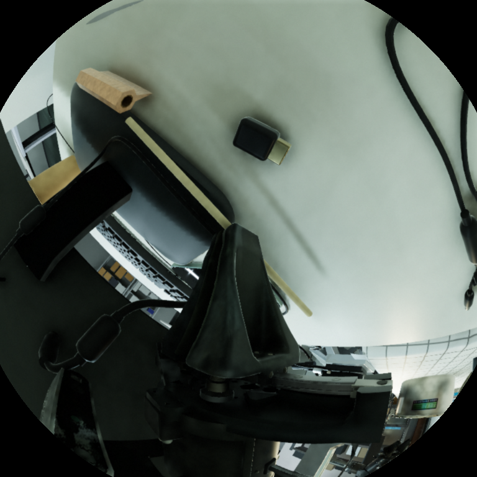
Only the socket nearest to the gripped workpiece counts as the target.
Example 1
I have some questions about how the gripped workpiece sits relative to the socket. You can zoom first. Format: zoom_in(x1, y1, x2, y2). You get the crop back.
zoom_in(70, 60, 170, 160)
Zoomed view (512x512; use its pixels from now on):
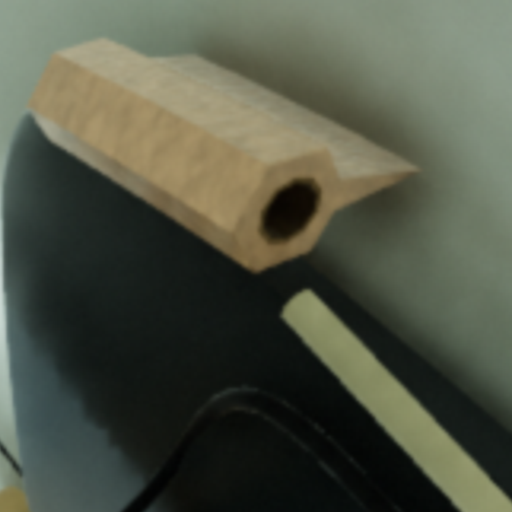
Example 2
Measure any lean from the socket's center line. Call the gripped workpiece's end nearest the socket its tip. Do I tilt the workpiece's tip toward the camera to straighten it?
No.
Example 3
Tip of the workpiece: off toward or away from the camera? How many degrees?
Toward, 10°
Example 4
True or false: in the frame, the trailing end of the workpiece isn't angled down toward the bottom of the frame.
False
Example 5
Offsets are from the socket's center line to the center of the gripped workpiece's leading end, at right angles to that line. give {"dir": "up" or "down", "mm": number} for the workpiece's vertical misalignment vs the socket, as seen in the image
{"dir": "down", "mm": 8}
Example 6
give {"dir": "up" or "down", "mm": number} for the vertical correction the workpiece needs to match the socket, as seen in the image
{"dir": "up", "mm": 8}
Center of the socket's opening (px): (290, 210)
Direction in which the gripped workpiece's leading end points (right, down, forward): [-0.64, -0.69, -0.34]
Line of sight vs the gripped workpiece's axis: 60°
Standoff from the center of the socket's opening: 11 mm
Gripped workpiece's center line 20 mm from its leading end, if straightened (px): (410, 384)
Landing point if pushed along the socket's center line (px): (242, 267)
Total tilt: 14°
